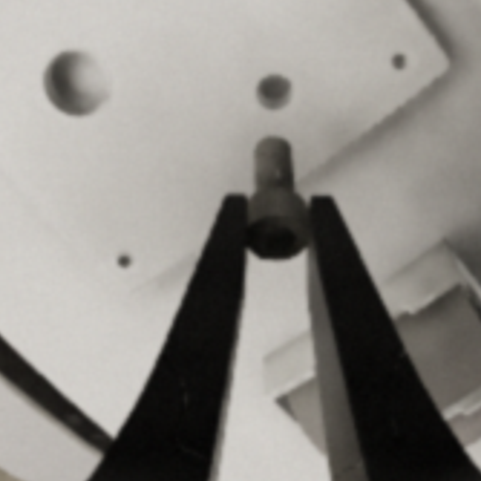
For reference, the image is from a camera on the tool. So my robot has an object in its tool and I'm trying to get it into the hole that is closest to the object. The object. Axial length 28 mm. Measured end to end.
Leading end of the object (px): (272, 149)
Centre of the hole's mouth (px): (274, 92)
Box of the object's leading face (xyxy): [254, 134, 291, 163]
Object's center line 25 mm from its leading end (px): (276, 227)
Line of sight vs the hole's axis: 16°
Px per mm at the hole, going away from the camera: 3.9
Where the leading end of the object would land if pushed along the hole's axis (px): (270, 120)
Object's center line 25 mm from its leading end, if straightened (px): (276, 196)
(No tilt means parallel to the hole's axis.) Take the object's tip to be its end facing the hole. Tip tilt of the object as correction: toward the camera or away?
As correction, the tip should be tilted 16° away from the camera.
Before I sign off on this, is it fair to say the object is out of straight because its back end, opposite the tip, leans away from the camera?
Yes
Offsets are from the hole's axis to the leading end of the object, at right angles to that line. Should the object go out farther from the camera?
No
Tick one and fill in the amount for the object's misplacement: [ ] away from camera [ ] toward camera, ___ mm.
Away from camera, 7.2 mm
